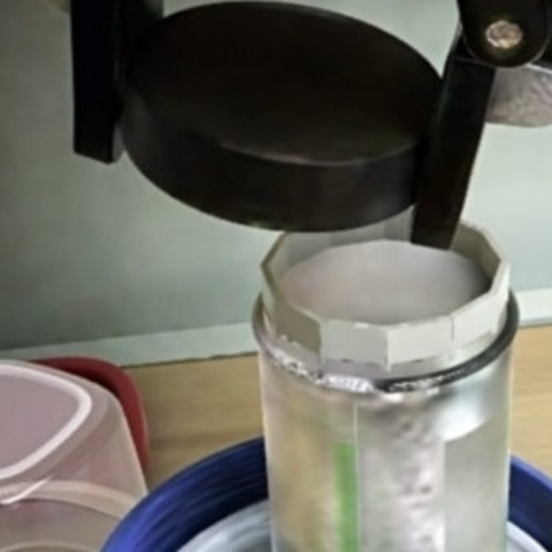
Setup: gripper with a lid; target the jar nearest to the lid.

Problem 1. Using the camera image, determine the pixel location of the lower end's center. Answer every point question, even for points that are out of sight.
[280, 141]

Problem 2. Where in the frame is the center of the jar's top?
[385, 262]

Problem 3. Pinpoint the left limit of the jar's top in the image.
[261, 268]

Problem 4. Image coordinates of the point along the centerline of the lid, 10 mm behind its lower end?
[288, 86]

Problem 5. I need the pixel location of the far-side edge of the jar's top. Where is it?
[379, 205]

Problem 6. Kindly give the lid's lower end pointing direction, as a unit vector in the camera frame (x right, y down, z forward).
[-0.16, 0.80, 0.58]

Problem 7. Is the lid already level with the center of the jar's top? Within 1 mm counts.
No

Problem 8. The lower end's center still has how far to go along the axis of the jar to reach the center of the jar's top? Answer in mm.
31 mm

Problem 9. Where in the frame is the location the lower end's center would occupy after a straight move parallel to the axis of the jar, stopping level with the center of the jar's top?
[290, 307]

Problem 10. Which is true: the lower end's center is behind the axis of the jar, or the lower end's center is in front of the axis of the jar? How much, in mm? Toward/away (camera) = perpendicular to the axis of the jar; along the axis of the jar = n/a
In front, 14 mm

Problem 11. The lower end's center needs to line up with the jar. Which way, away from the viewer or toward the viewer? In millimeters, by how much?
Away, 14 mm

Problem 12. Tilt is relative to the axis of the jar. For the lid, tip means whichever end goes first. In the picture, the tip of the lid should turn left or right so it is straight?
right

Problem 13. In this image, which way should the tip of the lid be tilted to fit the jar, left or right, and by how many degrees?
Right, 10 degrees

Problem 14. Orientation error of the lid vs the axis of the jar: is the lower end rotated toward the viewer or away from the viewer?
Away

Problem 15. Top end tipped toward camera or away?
toward

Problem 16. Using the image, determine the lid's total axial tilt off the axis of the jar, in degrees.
12 degrees
